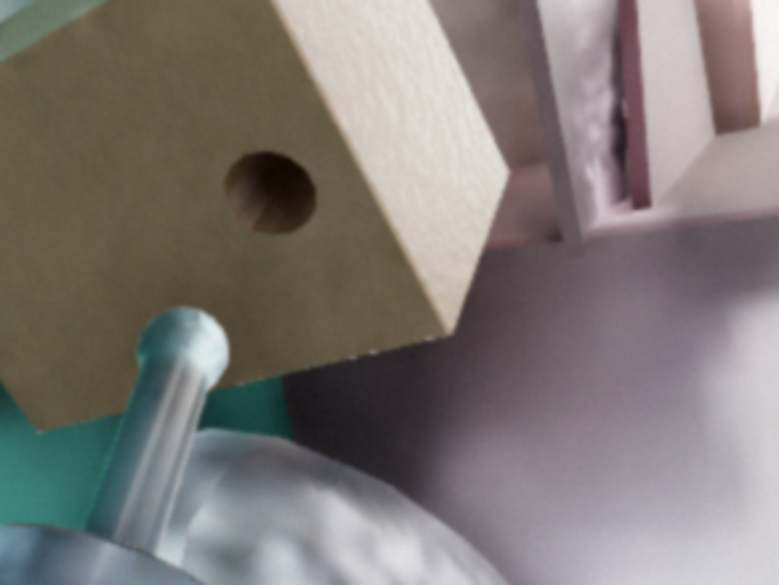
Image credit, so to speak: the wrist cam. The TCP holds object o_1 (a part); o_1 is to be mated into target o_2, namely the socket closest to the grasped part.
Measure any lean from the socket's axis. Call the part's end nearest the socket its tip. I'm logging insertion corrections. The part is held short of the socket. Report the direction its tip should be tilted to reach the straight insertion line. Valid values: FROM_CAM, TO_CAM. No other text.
FROM_CAM
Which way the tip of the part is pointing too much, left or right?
It points too much to the left.
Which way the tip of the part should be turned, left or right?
It should be turned to the right.
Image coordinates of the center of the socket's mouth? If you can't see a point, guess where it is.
[269, 194]
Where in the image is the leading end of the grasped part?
[192, 322]
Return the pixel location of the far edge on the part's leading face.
[178, 344]
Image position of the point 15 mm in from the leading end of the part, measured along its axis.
[150, 449]
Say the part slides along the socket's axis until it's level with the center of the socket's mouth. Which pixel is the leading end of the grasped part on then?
[266, 201]
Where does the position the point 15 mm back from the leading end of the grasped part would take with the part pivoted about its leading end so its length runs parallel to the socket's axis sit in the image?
[124, 432]
